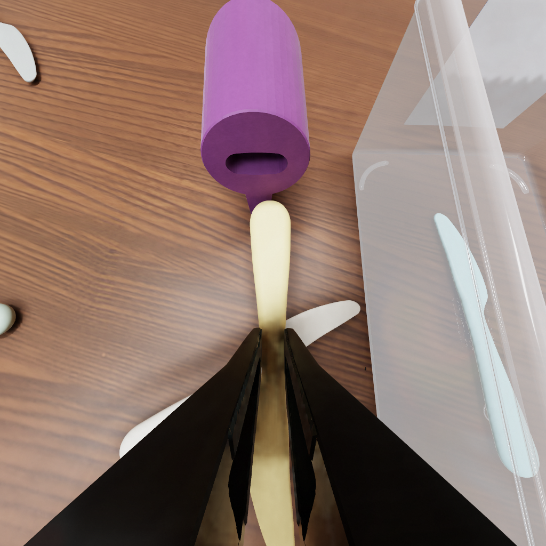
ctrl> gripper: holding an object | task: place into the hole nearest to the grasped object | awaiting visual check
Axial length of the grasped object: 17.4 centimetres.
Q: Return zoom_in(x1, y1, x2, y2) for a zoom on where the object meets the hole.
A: zoom_in(150, 120, 430, 400)
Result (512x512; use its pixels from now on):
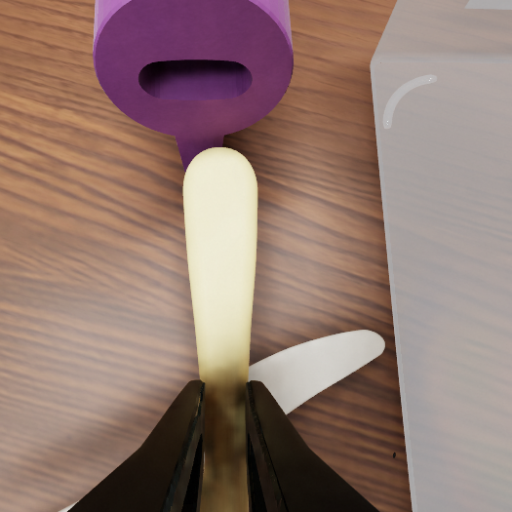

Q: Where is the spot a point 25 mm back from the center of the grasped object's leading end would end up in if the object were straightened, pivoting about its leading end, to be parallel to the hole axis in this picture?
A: [222, 226]

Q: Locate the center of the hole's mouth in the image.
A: [195, 81]

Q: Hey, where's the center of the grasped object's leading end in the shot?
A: [219, 148]

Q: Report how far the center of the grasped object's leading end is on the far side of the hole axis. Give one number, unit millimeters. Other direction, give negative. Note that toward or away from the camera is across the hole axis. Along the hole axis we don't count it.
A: 24.9

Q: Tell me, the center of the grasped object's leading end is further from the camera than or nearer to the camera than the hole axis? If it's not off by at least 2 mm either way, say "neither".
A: further

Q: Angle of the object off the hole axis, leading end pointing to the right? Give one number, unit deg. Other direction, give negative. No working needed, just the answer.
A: 0

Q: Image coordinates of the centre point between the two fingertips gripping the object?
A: [224, 399]

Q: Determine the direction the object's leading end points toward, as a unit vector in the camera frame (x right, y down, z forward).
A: [-0.03, -0.99, 0.12]

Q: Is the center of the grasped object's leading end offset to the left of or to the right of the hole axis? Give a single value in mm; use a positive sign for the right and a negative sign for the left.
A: 5.7

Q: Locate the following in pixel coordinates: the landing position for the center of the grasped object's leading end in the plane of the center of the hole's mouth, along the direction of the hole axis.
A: [219, 142]

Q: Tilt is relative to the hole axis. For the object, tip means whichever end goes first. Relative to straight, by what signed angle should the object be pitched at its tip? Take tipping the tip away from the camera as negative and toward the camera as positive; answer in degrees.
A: -5°

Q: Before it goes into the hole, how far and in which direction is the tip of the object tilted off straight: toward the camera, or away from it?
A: 5° toward the camera
